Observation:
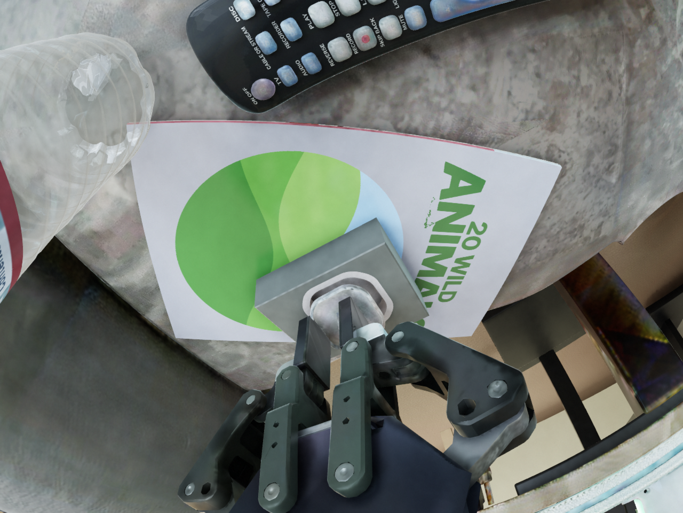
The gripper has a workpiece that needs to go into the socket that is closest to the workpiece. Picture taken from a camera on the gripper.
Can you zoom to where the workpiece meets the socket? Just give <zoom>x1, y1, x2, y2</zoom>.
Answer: <zoom>250, 240, 420, 410</zoom>
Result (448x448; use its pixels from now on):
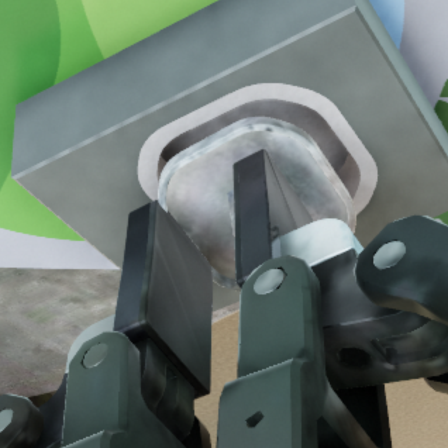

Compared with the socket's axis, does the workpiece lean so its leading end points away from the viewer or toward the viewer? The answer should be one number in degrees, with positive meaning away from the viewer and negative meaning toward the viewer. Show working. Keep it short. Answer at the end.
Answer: Leading end at (257, 205)
10 mm back along its center line: (262, 235)
If it were straight, that would be at (264, 244)
The difference has a component of 7.6 px toward the viewer
At about 3.08 px/mm, that's 7.6 / 3.08 = 2.5 mm
Its rear end leans asin(2.5 / 10) = 14° that way, so its leading end points away from the viewer
=> 14

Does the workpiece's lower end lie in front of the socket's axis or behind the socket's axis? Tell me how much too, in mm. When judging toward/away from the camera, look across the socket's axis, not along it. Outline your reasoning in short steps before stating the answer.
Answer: Leading end at (257, 205), socket at (261, 178)
Gap along the axis ≈ 7.3 mm
Pushed straight in, it lands at (252, 178)
Its miss has a component of 1.7 px toward the viewer
Scale that way ≈ 3.14 px/mm
Offset = 1.7 / 3.14 = 0.5 mm
=> 0.5 mm in front
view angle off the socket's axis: 49°
